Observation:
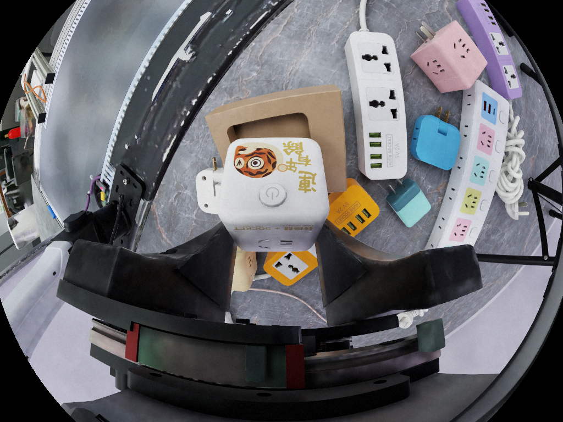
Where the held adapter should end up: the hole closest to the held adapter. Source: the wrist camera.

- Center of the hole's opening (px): [273, 155]
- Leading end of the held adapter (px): [274, 163]
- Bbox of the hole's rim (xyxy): [224, 111, 317, 190]
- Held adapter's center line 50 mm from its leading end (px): [274, 228]
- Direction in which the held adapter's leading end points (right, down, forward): [-0.01, -0.89, 0.45]
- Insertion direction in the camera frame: [0.08, -0.69, 0.72]
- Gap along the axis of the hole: 15.0 mm
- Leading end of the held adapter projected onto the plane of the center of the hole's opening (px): [276, 154]
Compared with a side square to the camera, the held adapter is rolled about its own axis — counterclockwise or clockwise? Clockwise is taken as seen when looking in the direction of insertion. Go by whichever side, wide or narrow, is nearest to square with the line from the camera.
Counterclockwise
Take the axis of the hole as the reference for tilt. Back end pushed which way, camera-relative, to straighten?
Toward the camera.
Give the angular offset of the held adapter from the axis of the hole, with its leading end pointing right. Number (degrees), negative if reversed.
-9
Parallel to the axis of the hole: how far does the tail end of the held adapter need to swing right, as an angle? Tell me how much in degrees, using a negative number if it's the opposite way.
-9
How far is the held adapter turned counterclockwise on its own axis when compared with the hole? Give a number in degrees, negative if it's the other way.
-13
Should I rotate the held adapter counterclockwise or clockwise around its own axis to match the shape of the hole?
Counterclockwise
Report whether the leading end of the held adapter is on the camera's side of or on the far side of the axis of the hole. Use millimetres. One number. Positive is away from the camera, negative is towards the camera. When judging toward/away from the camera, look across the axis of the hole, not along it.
-1.6
